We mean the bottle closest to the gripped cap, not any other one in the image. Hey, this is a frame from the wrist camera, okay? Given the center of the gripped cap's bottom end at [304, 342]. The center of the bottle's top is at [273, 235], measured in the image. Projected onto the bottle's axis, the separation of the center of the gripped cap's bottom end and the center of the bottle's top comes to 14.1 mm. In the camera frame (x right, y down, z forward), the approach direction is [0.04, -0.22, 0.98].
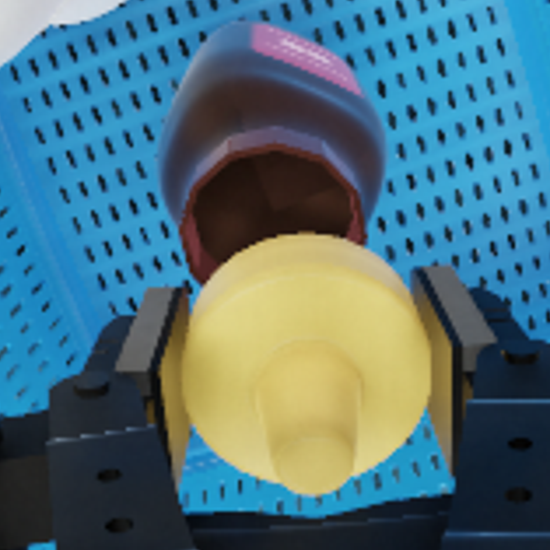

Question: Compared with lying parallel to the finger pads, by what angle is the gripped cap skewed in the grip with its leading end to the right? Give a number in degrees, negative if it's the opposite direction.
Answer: 0

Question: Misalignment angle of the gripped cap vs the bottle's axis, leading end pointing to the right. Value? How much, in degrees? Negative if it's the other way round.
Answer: 0

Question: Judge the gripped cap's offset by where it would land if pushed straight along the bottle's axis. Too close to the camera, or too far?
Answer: Too far.

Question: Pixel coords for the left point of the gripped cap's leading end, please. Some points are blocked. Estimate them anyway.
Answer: [188, 348]

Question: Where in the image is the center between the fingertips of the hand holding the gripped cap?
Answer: [303, 339]

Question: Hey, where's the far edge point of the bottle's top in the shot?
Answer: [278, 320]

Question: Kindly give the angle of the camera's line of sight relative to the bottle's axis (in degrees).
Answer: 20

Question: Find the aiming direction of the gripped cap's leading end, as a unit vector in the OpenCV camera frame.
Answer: [0.04, -0.20, 0.98]

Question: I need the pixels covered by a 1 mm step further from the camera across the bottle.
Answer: 5.1

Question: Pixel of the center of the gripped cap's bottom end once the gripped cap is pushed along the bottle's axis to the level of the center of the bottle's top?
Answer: [301, 309]

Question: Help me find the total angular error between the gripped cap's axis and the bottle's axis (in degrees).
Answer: 1
